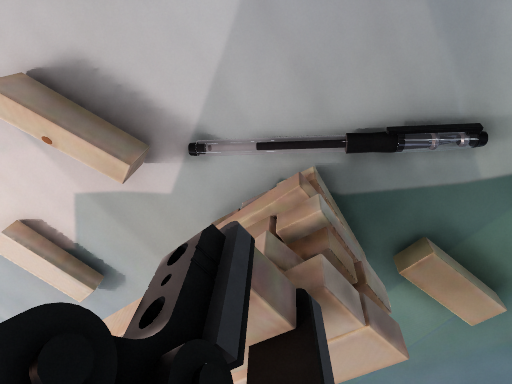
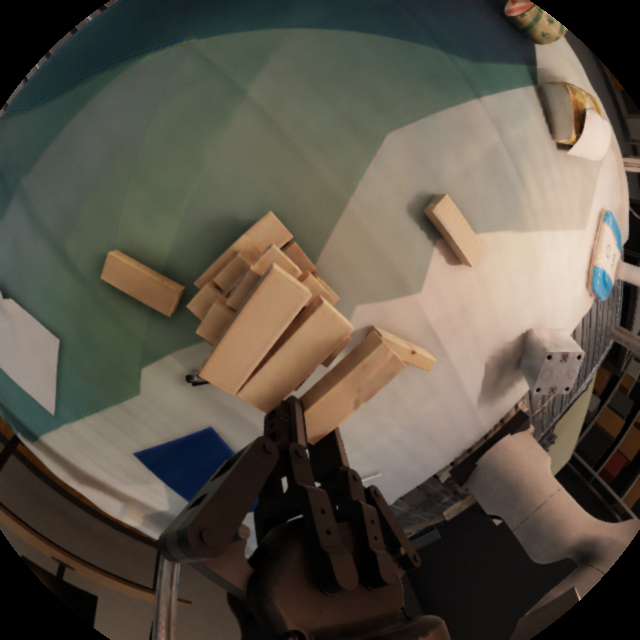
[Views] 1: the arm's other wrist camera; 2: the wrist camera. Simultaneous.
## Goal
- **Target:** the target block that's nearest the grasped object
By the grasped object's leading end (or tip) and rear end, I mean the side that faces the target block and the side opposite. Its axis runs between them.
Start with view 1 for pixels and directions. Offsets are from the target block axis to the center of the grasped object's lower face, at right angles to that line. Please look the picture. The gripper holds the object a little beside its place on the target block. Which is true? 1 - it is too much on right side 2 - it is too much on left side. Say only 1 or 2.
2

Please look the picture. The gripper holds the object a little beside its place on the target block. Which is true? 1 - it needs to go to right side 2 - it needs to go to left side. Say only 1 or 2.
1

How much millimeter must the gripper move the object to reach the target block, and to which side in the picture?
28.3 mm to the right

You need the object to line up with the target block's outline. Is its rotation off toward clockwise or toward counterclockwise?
It's off toward clockwise.

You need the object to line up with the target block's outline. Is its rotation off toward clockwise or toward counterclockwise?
It's off toward clockwise.

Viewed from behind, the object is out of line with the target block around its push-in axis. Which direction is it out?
Clockwise

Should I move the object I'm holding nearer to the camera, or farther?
I should move it farther.

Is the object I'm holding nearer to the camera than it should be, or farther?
It's nearer than it should be.
